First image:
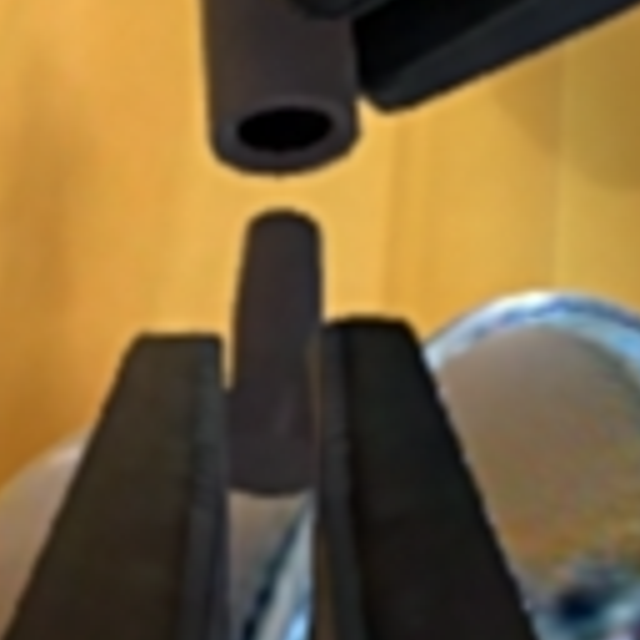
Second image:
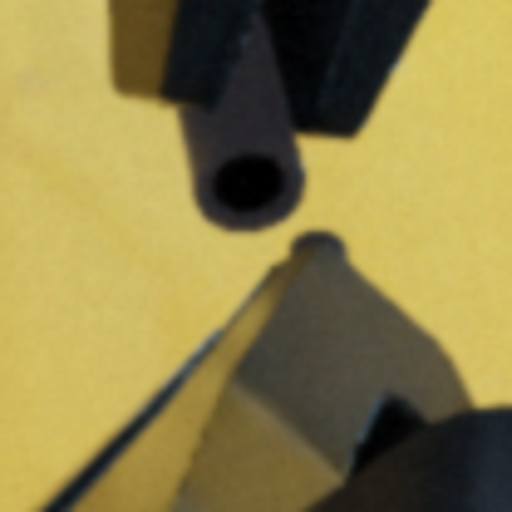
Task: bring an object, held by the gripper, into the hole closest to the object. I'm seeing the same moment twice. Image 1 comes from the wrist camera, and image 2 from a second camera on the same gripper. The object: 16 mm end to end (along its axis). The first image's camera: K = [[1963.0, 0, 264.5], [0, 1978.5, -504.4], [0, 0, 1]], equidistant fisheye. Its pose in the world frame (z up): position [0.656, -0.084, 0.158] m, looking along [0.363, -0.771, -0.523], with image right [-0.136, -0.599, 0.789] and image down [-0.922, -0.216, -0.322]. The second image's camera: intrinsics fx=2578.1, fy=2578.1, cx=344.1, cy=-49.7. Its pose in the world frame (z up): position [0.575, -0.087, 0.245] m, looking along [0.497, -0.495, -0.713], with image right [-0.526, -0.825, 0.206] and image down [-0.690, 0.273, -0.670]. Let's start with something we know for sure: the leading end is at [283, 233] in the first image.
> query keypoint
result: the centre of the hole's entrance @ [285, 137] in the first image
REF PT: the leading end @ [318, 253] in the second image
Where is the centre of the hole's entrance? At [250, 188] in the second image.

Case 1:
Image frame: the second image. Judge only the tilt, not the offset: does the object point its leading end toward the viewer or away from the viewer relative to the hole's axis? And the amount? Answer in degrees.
4° away

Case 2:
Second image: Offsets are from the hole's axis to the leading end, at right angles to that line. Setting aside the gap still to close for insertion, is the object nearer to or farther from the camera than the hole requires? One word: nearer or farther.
farther

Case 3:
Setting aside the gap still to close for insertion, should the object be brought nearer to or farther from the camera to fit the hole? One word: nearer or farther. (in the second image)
nearer

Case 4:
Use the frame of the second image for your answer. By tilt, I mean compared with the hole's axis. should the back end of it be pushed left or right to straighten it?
right

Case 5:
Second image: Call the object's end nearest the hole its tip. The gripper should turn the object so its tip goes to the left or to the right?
So the tip goes to the left.
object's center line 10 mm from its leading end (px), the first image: [274, 374]
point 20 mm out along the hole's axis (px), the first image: [310, 471]
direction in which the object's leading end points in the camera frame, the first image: [0.06, -0.49, 0.87]
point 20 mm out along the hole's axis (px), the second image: [284, 369]
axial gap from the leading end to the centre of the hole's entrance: 2 mm
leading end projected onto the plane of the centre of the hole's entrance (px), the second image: [315, 238]
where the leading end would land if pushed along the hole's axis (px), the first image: [281, 205]

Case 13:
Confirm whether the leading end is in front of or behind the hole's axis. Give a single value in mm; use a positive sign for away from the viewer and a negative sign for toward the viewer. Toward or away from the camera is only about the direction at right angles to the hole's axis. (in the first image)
7

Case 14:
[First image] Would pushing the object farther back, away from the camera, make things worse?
Yes
